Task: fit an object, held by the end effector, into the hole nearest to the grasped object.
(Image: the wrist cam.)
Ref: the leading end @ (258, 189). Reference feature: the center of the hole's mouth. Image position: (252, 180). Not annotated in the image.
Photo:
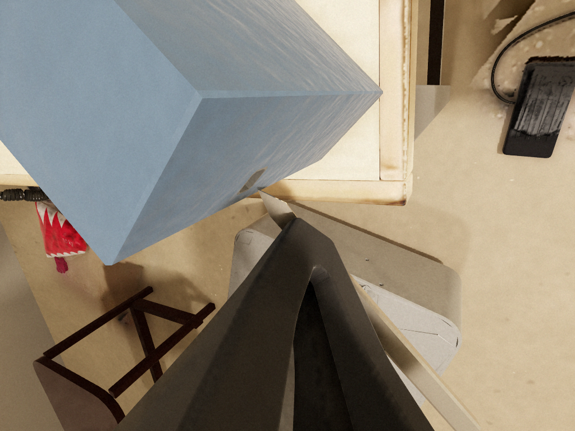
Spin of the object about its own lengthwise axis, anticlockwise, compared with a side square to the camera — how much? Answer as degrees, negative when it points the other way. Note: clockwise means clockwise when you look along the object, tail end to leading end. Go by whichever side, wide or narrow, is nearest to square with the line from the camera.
16
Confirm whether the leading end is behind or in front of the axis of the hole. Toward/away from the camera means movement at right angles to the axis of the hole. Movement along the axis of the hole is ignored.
behind
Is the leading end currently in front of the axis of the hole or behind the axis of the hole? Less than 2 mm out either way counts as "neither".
behind
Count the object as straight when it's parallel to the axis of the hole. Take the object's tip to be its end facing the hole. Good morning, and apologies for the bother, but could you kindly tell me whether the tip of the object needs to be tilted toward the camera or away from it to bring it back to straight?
Away
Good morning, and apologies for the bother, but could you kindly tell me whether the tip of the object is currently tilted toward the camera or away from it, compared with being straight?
Toward
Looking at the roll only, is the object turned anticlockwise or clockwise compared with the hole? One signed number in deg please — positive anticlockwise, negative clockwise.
-19
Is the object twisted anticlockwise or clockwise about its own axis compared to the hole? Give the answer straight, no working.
clockwise
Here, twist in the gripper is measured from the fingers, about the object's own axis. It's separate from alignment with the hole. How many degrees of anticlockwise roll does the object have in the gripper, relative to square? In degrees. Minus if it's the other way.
-20
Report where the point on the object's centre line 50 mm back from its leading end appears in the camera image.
(370, 317)
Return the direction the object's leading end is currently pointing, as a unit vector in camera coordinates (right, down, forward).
[-0.66, -0.75, -0.10]
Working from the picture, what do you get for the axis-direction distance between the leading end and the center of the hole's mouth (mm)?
1.0 mm
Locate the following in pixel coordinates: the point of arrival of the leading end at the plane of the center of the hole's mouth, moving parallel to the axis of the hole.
(255, 186)
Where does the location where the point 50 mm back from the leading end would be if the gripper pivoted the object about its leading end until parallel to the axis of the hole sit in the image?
(382, 325)
